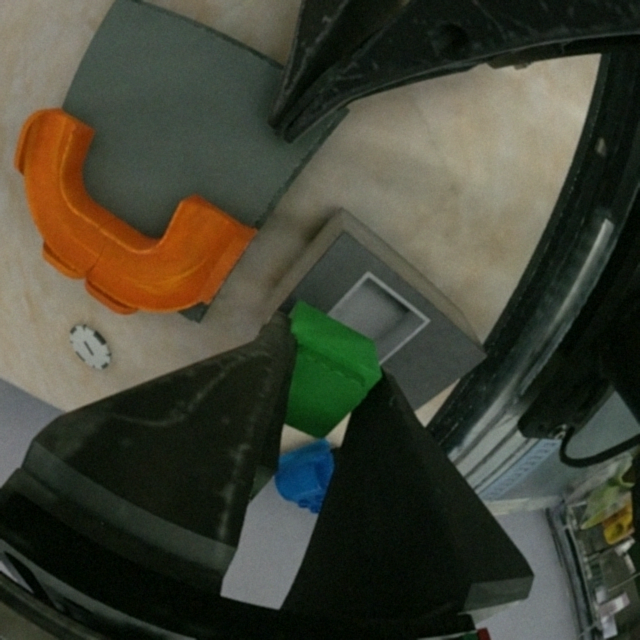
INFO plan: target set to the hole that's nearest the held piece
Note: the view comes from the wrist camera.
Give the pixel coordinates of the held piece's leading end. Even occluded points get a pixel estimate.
[313, 353]

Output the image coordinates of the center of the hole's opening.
[369, 327]

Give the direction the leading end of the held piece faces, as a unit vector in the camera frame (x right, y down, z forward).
[0.04, -0.47, 0.88]

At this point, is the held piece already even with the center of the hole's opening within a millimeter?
No

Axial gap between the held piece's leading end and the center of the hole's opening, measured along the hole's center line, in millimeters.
16 mm

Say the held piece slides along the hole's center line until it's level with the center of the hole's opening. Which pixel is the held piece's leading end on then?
[316, 327]

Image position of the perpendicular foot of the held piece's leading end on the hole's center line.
[373, 354]

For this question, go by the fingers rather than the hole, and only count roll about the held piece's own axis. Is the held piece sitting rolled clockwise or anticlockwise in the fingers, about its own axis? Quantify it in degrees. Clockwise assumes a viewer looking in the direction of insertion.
1 degree clockwise

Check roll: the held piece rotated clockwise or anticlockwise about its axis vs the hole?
Anticlockwise

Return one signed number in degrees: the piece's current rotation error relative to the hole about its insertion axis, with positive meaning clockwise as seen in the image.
-6

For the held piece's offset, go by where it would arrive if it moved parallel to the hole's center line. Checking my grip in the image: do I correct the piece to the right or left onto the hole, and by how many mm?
Right, 21 mm

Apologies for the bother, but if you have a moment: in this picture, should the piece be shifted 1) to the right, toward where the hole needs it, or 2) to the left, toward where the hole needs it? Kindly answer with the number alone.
1

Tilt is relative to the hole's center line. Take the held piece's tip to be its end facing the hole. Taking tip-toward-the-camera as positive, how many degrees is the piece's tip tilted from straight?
-5 degrees

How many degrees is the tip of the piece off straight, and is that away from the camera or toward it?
5°, away from the camera
